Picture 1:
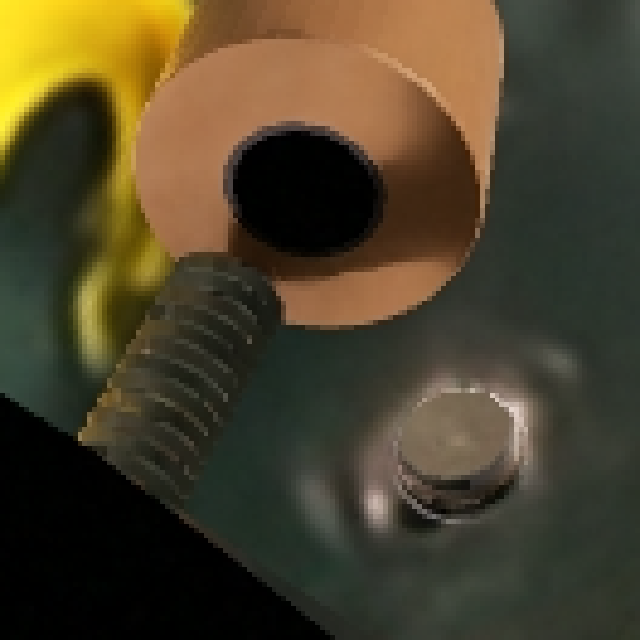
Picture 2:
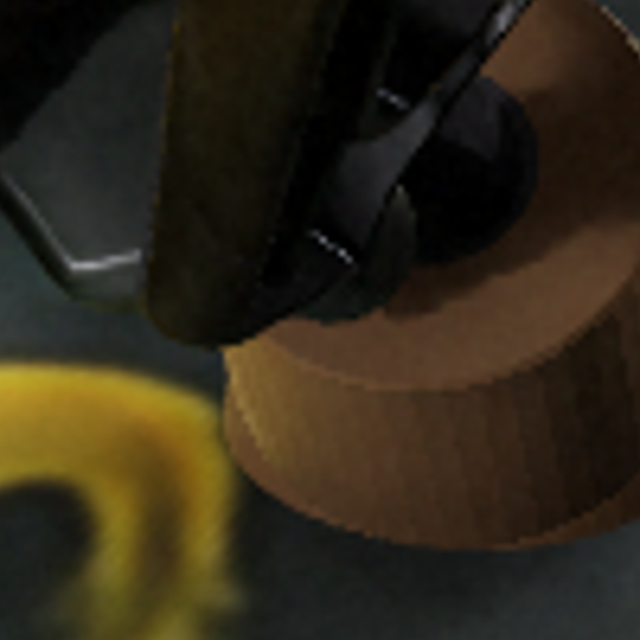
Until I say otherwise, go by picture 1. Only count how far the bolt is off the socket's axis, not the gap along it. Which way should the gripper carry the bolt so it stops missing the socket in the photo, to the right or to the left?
It should carry it to the right.
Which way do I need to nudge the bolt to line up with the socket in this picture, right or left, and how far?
Right, 3 mm
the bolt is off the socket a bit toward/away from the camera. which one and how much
away, 7 mm
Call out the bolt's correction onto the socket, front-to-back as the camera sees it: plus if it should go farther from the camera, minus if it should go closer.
-7 mm
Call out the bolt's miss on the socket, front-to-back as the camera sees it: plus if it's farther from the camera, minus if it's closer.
+7 mm
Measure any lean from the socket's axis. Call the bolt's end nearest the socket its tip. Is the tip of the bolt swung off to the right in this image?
Yes.
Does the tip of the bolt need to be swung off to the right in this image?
No.
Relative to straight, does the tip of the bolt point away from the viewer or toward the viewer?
toward
